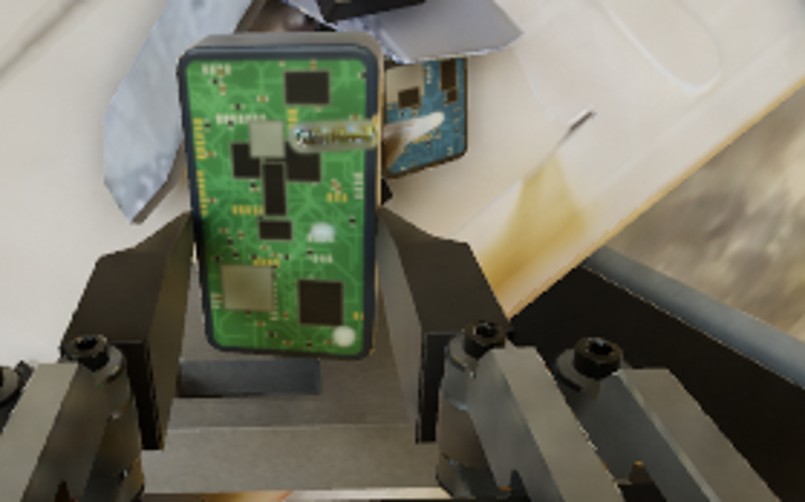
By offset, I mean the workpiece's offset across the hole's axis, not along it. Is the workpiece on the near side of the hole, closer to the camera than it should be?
Yes

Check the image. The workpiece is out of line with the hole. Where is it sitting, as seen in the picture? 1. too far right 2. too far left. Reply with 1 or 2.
1

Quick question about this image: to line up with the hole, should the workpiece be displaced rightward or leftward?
It should be displaced leftward.

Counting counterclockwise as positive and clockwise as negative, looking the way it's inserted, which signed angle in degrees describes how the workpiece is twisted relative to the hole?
-9°

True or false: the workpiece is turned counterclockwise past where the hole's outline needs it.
False

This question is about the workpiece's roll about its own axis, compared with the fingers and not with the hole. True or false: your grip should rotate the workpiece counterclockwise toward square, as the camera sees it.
True
